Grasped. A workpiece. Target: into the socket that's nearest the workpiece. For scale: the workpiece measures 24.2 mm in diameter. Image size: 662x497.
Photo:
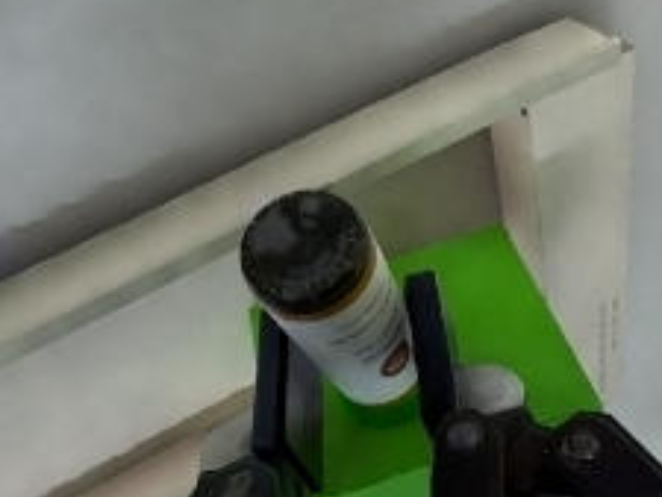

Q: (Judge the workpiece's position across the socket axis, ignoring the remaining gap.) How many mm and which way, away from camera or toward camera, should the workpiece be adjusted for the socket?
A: 2.9 mm away from the camera.
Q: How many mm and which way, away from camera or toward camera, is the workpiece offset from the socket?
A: 2.9 mm toward the camera.
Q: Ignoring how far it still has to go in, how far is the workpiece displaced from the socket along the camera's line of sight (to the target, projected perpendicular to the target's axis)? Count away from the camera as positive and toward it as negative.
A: -2.9 mm
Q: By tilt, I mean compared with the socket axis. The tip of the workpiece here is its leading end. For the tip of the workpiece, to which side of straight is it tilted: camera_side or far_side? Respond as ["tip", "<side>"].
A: ["tip", "far_side"]
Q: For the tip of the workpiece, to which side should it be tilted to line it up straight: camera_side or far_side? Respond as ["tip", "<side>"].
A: ["tip", "camera_side"]
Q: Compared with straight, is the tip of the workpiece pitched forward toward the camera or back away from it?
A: The tip is pitched back away from the camera.
